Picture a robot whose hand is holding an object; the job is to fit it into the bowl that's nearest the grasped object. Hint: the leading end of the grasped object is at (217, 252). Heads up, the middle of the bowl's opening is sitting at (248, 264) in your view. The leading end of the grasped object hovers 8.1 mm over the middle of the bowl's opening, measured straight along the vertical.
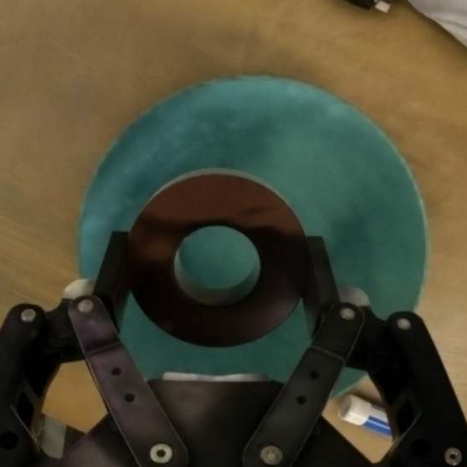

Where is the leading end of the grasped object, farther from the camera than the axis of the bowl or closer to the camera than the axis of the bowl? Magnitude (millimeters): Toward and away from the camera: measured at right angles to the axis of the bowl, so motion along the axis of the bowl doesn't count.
closer, 3 mm
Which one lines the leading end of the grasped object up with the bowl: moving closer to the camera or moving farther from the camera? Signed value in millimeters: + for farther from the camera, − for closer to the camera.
+3
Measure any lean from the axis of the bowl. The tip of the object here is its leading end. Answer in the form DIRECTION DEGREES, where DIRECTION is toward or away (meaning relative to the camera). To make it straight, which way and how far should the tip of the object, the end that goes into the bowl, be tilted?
away 2
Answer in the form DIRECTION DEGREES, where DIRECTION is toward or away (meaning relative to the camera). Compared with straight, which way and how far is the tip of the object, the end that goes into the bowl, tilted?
toward 2
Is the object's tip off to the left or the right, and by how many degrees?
The left, 8°
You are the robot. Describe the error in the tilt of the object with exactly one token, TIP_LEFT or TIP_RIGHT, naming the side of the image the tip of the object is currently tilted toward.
TIP_LEFT
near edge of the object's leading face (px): (247, 172)
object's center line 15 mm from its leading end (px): (217, 264)
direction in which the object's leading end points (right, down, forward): [-0.01, -0.18, 0.98]
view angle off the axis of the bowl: 17°
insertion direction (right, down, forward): [0.12, -0.10, 0.99]
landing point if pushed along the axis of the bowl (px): (220, 248)
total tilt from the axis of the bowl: 8°
